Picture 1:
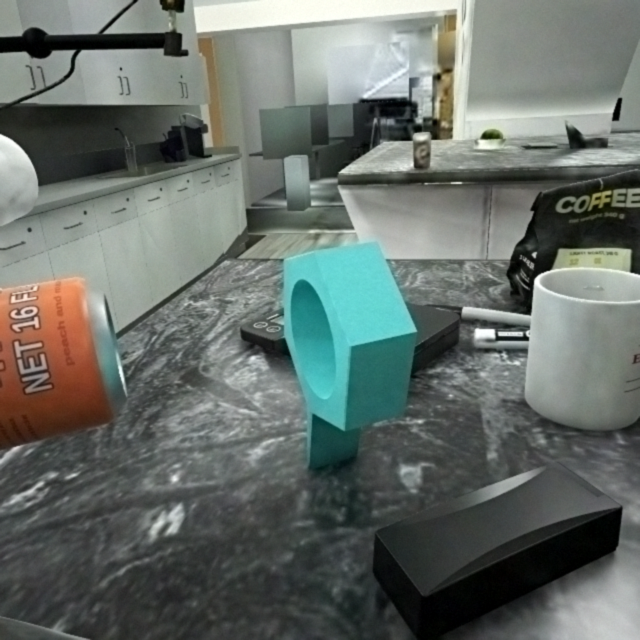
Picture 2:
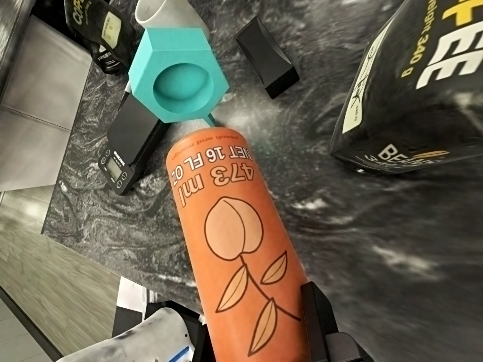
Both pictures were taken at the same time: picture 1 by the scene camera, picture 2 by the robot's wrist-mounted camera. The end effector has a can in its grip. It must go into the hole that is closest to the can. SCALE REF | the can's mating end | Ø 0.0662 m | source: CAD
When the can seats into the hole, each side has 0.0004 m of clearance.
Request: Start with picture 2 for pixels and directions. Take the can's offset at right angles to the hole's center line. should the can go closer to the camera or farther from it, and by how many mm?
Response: farther from the camera, 27 mm
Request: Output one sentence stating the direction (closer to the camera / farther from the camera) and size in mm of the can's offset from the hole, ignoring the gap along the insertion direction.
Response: The can is 27 mm closer to the camera.
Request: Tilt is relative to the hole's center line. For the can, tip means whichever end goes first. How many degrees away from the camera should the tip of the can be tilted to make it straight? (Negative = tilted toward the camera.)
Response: 2°
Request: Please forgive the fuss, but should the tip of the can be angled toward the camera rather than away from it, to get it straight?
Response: No
